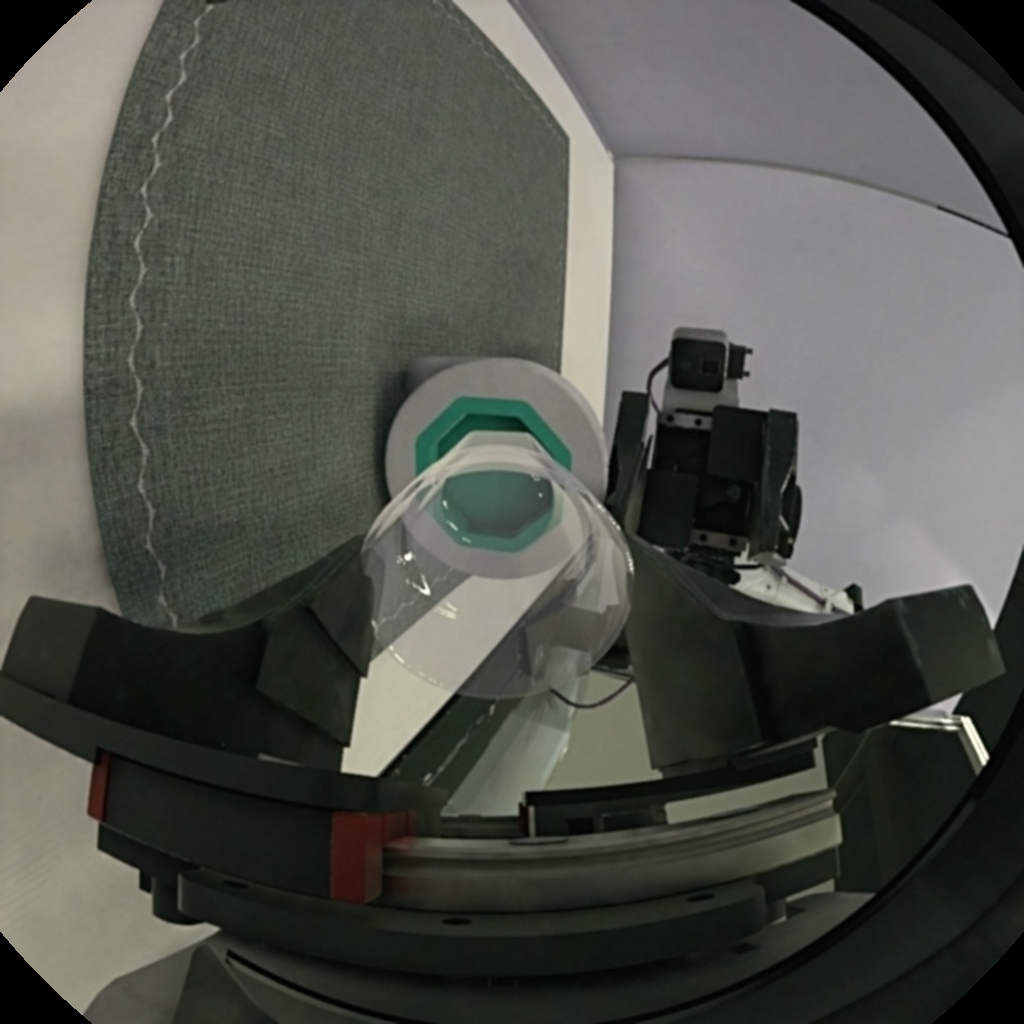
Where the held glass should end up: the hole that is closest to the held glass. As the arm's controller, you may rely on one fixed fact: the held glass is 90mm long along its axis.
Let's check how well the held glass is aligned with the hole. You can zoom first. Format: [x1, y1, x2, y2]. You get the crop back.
[290, 230, 710, 650]
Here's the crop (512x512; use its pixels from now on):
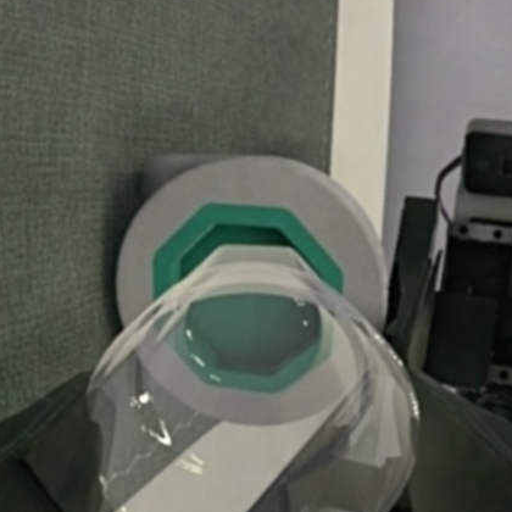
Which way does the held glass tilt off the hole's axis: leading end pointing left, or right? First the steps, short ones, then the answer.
Leading end at (253, 324)
50 mm back along its center line: (252, 380)
If it were straight, that would be at (215, 377)
The difference has a component of 35.5 px right
At about 3.18 px/mm, that's 35.5 / 3.18 = 11.2 mm
Its back end leans asin(11.2 / 50) = 13° that way, so its leading end points left
Answer: Left
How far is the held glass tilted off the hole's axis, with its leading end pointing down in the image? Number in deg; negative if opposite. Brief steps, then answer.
Leading end at (253, 324)
50 mm back along its center line: (252, 380)
If it were straight, that would be at (215, 377)
The difference has a component of 1.0 px down in the image
At about 2.97 px/mm, that's 1.0 / 2.97 = 0.3 mm
Its back end leans asin(0.3 / 50) = 0° that way
Answer: 0
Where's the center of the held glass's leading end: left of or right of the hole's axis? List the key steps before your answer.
Leading end at (253, 324), hole at (243, 302)
Gap along the axis ≈ 27.0 mm
Pushed straight in, it lands at (268, 303)
Its miss has a component of 25.2 px right
Scale that way ≈ 2.25 px/mm
Offset = 25.2 / 2.25 = 11.2 mm
Answer: Right
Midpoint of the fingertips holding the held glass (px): (248, 372)
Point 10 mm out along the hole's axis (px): (237, 309)
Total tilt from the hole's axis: 13°
